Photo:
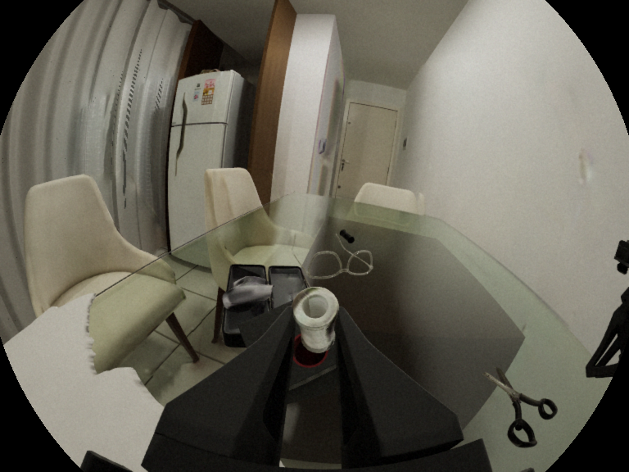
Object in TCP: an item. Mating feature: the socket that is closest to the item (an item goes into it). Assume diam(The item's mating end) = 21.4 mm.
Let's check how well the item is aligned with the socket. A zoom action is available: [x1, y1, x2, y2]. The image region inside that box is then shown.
[260, 310, 360, 410]
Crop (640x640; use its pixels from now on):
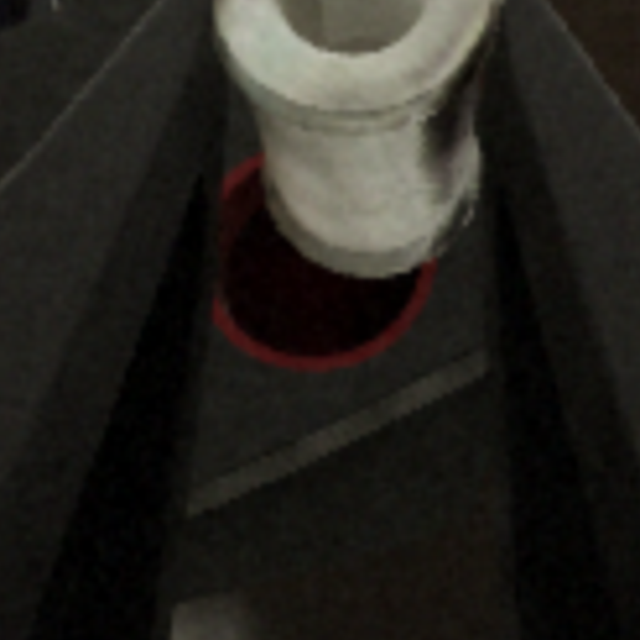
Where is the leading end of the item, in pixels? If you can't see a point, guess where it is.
(372, 176)
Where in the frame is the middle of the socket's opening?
(313, 253)
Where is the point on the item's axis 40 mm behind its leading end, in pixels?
(351, 32)
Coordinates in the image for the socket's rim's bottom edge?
(312, 357)
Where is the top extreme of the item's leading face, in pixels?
(371, 78)
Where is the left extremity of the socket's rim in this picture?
(205, 252)
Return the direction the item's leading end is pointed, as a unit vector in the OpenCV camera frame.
[0.05, 0.66, 0.75]
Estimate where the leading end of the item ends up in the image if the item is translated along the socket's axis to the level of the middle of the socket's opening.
(383, 256)
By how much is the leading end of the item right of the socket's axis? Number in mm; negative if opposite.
8.8
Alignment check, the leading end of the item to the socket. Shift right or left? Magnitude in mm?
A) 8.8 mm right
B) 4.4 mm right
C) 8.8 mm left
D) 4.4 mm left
C
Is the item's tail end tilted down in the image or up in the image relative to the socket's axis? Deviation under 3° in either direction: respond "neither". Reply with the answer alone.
neither
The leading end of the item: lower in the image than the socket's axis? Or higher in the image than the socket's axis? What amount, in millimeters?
lower, 0.5 mm
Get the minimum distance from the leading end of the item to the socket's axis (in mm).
8.8 mm
